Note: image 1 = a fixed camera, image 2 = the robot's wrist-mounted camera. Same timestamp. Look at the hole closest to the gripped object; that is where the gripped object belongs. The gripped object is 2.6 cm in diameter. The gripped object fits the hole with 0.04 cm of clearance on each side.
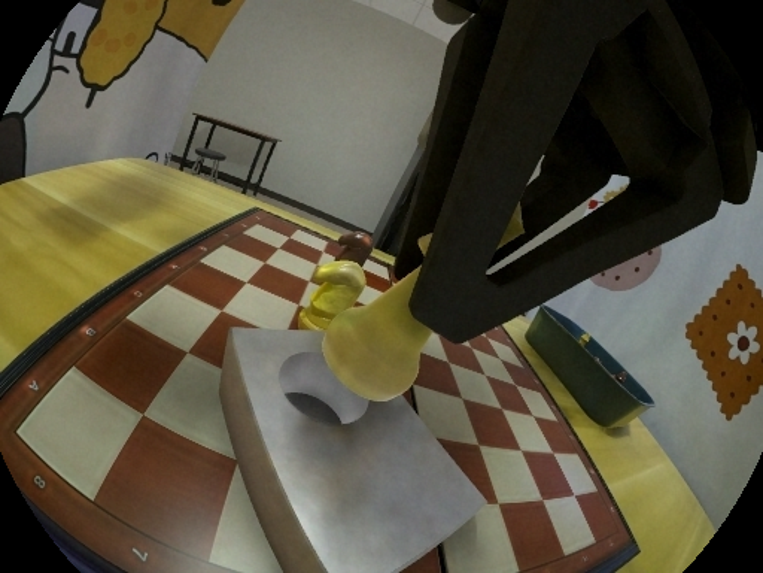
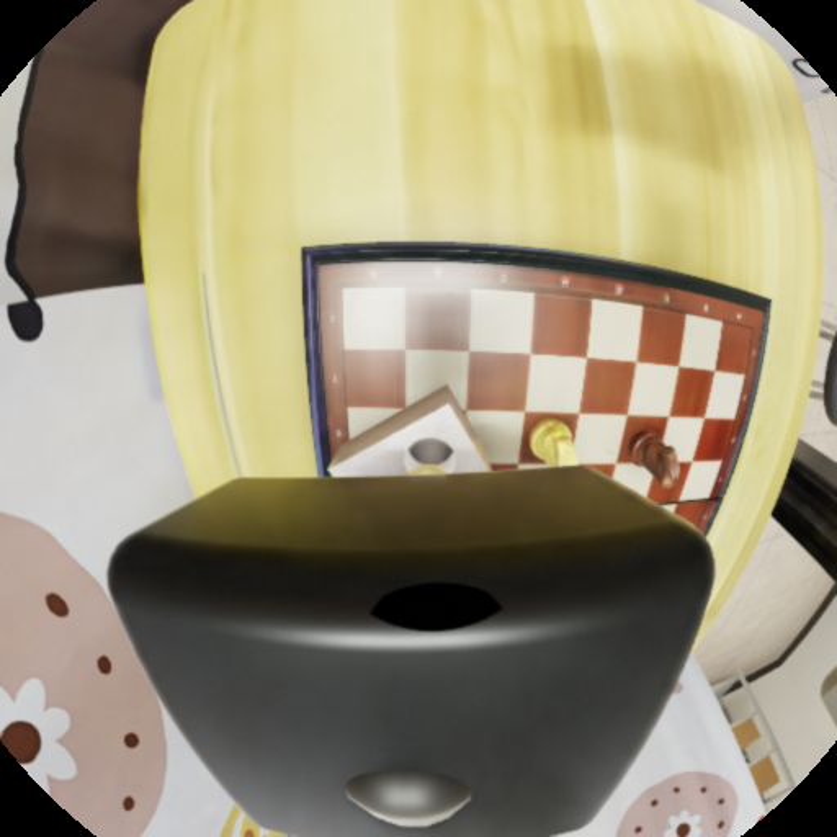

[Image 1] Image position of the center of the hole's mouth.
(325, 384)
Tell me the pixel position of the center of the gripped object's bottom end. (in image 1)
(361, 364)
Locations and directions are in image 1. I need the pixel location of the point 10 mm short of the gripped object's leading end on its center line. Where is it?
(384, 338)
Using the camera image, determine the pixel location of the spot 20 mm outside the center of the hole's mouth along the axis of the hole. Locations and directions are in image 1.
(353, 331)
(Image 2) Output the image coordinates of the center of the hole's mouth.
(430, 461)
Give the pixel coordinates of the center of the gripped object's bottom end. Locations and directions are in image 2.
(429, 482)
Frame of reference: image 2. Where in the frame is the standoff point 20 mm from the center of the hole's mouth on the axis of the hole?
(429, 481)
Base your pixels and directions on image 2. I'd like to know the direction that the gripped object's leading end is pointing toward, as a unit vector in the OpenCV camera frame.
[0.04, -0.54, 0.84]
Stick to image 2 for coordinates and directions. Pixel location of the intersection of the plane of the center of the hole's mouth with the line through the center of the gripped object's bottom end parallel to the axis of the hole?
(429, 471)
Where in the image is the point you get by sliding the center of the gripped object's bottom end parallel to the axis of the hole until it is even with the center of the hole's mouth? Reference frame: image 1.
(345, 391)
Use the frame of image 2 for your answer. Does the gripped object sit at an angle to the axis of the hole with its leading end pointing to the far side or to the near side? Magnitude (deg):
12° to the near side
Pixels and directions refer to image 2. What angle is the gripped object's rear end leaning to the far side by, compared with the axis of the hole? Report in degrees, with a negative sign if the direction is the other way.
12
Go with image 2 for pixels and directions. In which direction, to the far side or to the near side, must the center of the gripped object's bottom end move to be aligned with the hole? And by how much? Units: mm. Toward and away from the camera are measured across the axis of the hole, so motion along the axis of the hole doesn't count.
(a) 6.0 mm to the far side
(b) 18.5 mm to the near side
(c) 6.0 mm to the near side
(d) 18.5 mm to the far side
c
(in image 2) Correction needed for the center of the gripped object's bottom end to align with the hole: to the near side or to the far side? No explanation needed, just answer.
Near side
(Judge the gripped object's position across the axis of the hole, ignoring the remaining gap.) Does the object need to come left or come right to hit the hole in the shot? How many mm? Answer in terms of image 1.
Left, 5.8 mm
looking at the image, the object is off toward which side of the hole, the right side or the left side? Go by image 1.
the right side
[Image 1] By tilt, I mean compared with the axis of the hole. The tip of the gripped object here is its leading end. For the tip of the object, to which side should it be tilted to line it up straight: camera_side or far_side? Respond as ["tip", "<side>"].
["tip", "far_side"]
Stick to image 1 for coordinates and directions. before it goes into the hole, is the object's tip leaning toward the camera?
yes
